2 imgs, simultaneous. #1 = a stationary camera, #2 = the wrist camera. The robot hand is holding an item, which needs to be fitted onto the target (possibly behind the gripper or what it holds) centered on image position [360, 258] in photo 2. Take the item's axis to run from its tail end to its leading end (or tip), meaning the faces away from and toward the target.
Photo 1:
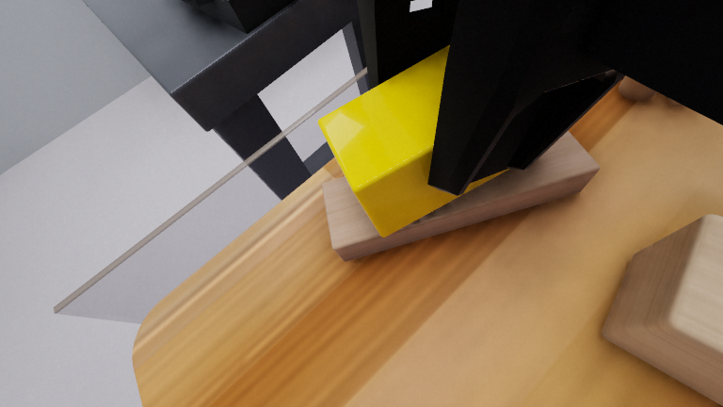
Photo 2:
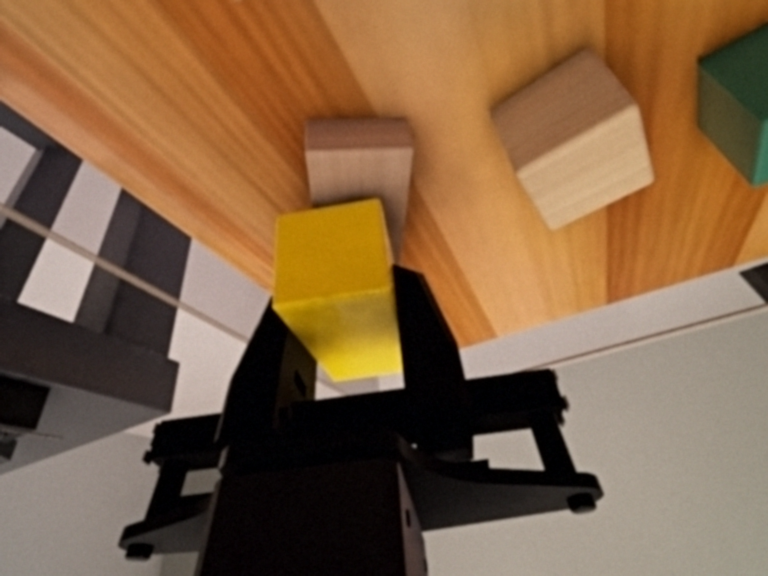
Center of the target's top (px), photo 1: [445, 176]
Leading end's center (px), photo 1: [442, 162]
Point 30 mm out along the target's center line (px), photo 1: [448, 109]
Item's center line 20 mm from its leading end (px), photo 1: [438, 120]
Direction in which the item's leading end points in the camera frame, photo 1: [0.30, 0.47, 0.83]
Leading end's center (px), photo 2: [350, 264]
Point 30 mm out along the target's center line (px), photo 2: [368, 333]
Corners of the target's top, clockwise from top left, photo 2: [303, 151], [416, 147], [393, 319], [327, 325]
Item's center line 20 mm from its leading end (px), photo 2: [353, 316]
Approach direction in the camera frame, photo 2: [-0.12, -0.82, 0.56]
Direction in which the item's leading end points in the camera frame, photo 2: [-0.10, -0.86, 0.51]
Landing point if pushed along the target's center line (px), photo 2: [349, 258]
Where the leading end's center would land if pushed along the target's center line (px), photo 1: [442, 167]
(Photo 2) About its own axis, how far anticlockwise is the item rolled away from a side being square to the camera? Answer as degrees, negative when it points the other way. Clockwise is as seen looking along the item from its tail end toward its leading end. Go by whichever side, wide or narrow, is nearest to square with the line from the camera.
10
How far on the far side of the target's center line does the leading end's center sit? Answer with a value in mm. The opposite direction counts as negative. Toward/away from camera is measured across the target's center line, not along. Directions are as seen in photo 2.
-1
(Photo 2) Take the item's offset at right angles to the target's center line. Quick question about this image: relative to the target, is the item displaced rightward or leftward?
It's displaced leftward.
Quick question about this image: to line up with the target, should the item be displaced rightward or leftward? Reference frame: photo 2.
It should be displaced rightward.
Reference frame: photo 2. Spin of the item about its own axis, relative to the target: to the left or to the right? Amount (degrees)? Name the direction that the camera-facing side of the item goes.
11° left
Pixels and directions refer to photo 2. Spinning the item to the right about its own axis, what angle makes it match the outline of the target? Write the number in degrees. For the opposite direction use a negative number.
11
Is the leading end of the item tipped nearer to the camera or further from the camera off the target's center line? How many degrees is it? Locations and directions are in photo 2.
4° nearer
